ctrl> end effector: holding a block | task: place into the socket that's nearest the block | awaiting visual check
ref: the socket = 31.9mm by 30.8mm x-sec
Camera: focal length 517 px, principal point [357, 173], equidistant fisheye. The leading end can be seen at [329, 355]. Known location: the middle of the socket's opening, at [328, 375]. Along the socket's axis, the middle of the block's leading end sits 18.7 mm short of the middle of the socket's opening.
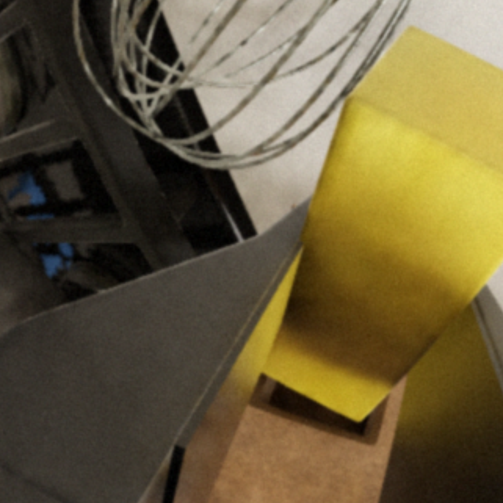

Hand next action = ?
Tilt the block's tail end 7° to the left and 6° away from the viewer, pivoting on its leading end. Turn it 6° anticlockwise, as seen from its tail end. Shift the block 5.6 mm away from the viewer. Then slide it straight in.
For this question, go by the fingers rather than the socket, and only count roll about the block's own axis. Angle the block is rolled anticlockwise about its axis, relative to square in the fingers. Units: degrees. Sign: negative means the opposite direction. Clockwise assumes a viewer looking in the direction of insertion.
-10
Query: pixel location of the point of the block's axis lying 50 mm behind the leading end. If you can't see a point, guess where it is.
[396, 238]
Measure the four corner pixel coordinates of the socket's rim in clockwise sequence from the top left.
[293, 319], [392, 351], [369, 437], [256, 401]
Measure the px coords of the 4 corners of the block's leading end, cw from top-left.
[303, 292], [396, 339], [359, 424], [255, 370]
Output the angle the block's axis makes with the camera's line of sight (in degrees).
28°
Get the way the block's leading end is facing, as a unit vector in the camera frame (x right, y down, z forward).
[-0.28, 0.68, 0.67]
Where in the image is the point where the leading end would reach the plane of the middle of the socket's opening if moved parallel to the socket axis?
[320, 390]
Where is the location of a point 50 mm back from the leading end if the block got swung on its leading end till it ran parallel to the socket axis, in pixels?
[368, 207]
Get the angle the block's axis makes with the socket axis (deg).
10°
